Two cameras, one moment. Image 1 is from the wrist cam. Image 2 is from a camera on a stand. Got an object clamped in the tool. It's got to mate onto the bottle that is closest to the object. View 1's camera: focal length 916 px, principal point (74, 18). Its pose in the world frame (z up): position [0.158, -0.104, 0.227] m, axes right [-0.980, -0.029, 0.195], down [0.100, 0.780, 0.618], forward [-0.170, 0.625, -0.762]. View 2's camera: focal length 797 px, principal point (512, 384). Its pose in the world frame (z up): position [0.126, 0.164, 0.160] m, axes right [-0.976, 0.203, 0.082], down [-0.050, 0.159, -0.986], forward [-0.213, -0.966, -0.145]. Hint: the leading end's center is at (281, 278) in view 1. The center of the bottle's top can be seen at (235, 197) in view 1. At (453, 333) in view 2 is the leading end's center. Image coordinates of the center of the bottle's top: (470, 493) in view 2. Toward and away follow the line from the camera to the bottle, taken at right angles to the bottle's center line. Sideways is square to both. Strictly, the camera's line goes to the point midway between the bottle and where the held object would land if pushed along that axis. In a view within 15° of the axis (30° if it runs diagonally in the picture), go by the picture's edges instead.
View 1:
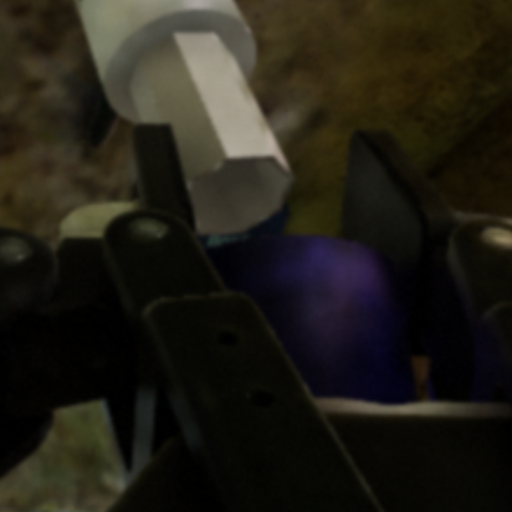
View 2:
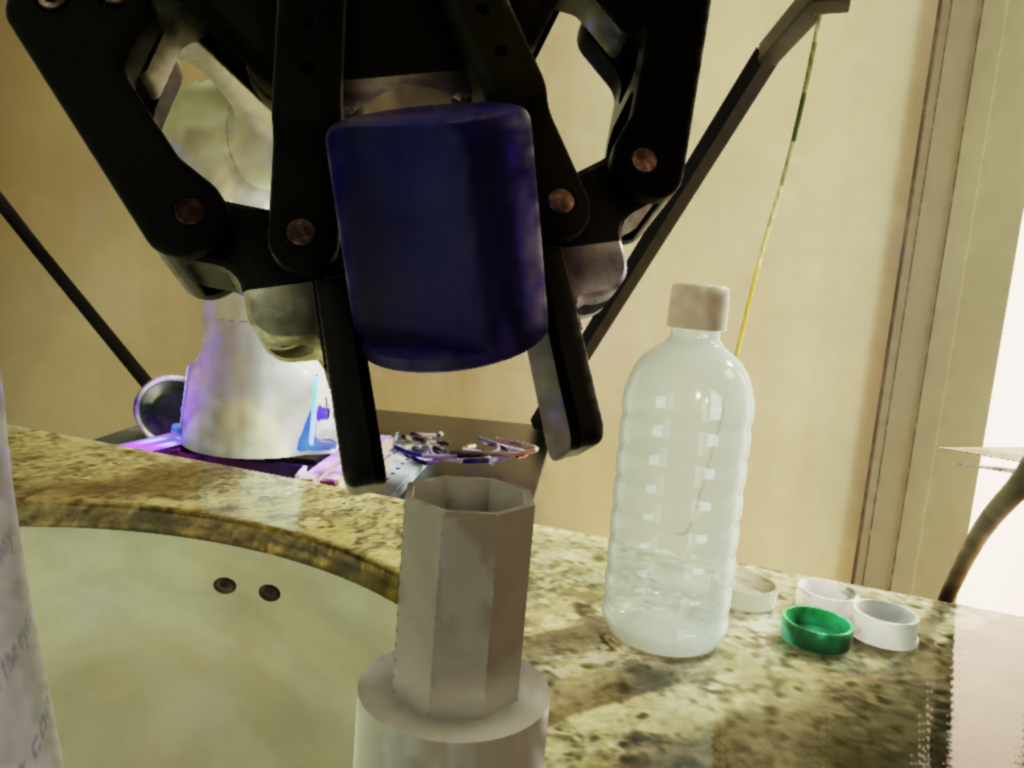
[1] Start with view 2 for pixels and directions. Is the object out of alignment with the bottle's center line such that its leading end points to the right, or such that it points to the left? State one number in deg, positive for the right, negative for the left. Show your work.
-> Leading end at (453, 333)
30 mm back along its center line: (433, 168)
If it were straight, that would be at (465, 166)
The difference has a component of 29.8 px to the left
At about 5.8 px/mm, that's 29.8 / 5.8 = 5.1 mm
Its rear end leans asin(5.1 / 30) = 10° that way, so its leading end points to the right
So: 10

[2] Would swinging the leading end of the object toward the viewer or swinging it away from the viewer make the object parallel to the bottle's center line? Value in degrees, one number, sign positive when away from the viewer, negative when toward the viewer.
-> -17

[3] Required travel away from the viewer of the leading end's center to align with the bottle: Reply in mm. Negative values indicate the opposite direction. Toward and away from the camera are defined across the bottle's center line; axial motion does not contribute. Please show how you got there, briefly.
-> View 2: leading end at (453, 333), bottle at (470, 493)
View 1: leading end at (281, 278), bottle at (235, 197)
Let g be the gap along the axis, d the offset away from view 2's camera, and s the offset to the right in view 2
s ≈ -5.1 mm
In view 2 it looks 28.8 mm out along the axis: 0.96 g + 0.28 d + 0.01 s = 28.8
In view 1 it looks 14.3 mm out along the axis: 0.81 g - 0.5 d + 0.31 s = 14.3
Solving: g = 26.7 mm, d = 11.5 mm
So: -11.5
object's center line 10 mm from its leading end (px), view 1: (287, 341)
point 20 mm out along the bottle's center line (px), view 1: (273, 284)
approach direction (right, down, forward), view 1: [-0.20, -0.62, 0.76]
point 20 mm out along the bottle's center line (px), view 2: (478, 380)
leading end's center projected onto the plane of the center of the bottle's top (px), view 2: (443, 474)
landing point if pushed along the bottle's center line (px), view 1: (227, 155)

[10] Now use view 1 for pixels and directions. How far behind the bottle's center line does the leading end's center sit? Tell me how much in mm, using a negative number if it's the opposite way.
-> -12.4

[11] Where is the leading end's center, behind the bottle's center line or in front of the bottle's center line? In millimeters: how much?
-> in front, 12.4 mm
